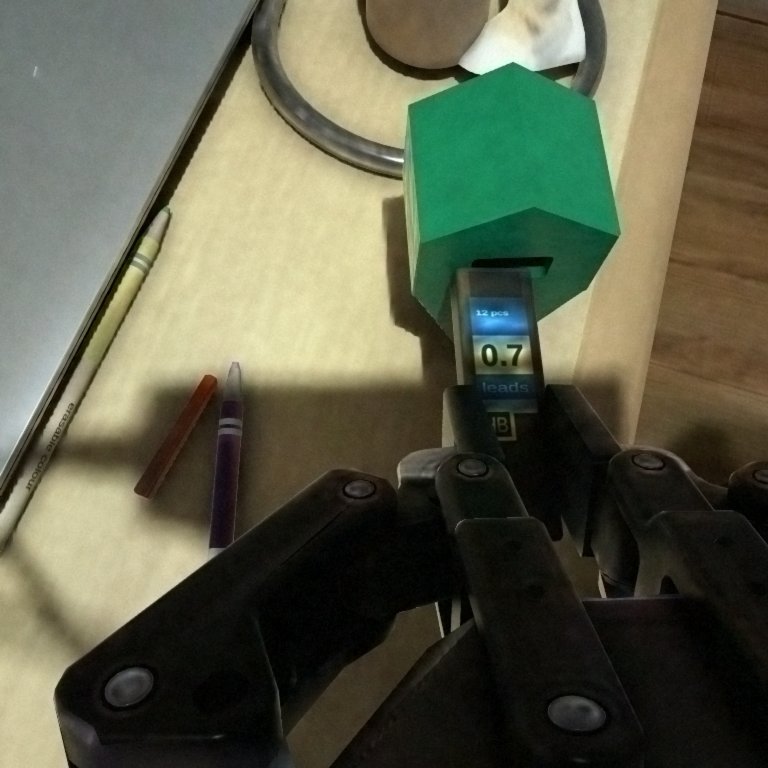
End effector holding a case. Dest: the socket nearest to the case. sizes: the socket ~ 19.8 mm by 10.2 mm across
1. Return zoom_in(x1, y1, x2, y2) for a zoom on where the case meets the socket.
zoom_in(300, 150, 670, 520)
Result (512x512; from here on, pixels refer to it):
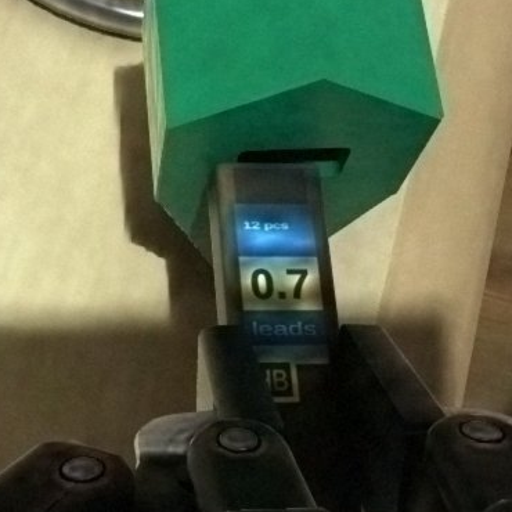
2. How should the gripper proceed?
Turn the case 4 deg counterclockwise, as seen from its back end. Shift the case 5.2 mm right. Then push it straight in.
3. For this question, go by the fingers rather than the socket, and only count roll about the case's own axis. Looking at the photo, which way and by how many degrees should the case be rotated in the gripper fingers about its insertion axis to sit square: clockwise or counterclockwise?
counterclockwise, 5°
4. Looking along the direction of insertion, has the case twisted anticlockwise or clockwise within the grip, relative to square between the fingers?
clockwise
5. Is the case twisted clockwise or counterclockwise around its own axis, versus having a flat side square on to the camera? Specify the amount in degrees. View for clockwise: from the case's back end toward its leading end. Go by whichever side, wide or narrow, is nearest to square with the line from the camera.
clockwise, 16 deg
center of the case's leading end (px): (262, 172)
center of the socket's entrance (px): (290, 163)
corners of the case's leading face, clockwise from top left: (215, 159), (321, 160), (306, 185), (205, 184)
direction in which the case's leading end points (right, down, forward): [-0.04, -0.94, 0.34]
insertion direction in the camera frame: [-0.06, -0.94, 0.35]
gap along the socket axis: 0.8 mm
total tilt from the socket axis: 1 deg
